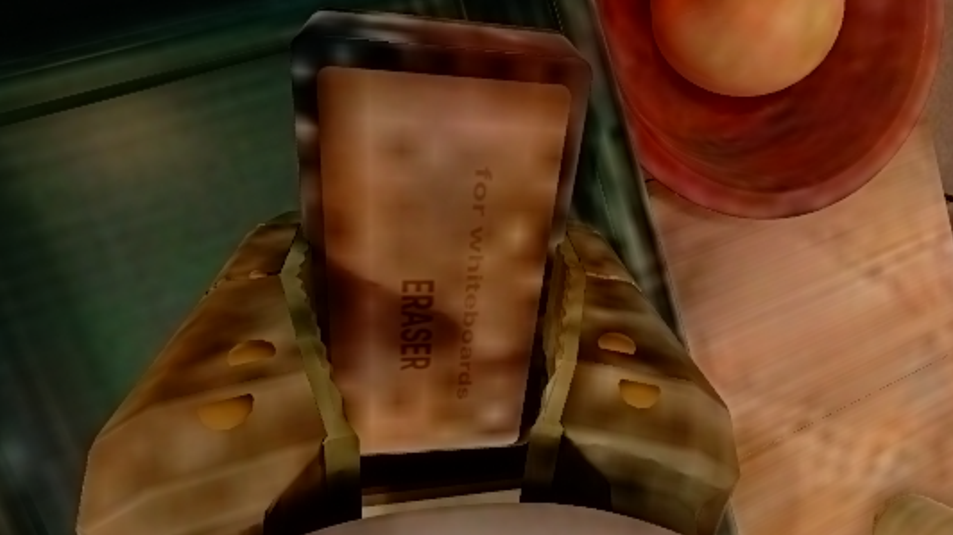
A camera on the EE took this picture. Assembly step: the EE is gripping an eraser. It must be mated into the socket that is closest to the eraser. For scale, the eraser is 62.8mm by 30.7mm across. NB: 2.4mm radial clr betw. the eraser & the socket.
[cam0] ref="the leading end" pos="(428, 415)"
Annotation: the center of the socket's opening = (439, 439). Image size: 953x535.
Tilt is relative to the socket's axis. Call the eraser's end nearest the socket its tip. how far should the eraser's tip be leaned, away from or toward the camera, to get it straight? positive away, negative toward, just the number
-9°

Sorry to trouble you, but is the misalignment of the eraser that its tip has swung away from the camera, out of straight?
Yes

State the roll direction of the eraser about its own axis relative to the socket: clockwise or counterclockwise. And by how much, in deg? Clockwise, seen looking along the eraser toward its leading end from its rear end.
Clockwise, 3 degrees

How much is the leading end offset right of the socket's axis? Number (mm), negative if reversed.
-4

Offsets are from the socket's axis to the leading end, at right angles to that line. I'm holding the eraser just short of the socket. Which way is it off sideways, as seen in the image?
Left.

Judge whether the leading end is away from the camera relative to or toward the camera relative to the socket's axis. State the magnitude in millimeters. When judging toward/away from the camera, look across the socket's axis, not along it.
Toward, 2 mm

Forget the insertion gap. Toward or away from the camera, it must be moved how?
Away from the camera

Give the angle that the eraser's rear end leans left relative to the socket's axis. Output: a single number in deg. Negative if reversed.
0

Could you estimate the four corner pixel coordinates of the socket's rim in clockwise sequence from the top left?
(336, 412), (525, 399), (549, 467), (328, 491)

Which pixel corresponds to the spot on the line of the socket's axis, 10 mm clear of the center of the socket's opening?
(441, 415)

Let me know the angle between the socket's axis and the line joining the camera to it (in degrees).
49 degrees

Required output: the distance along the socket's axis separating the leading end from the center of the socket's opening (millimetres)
12 mm

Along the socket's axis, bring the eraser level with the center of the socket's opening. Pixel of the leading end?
(427, 444)

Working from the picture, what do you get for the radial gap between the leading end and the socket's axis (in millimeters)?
5 mm
